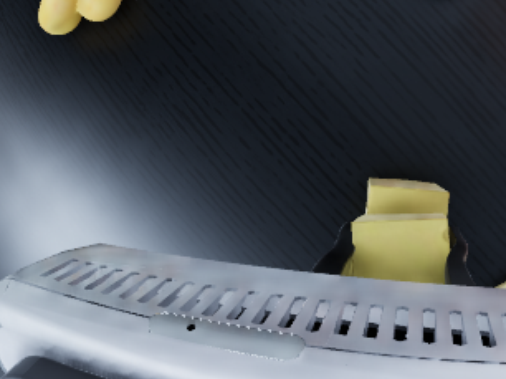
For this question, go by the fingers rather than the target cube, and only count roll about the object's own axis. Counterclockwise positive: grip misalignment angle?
+7°
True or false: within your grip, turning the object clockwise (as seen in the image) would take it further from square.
False
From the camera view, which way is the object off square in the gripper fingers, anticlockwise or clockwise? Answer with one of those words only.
anticlockwise
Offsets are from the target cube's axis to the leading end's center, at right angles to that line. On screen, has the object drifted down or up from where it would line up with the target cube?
Down
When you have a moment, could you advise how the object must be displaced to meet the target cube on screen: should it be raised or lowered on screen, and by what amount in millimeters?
Raised, 9.7 mm
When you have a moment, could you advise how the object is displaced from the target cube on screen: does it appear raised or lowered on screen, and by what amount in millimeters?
Lowered, 9.7 mm
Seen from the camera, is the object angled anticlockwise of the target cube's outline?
Yes
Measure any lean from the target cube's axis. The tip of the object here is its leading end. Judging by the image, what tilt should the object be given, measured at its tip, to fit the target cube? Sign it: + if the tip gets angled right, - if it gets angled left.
-5°
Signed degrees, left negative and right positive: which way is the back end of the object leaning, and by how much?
-5°
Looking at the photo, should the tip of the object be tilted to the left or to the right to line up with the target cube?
To the left.
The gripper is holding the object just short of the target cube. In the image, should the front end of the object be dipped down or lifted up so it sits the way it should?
up
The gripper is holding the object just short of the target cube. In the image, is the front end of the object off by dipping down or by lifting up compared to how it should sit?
down
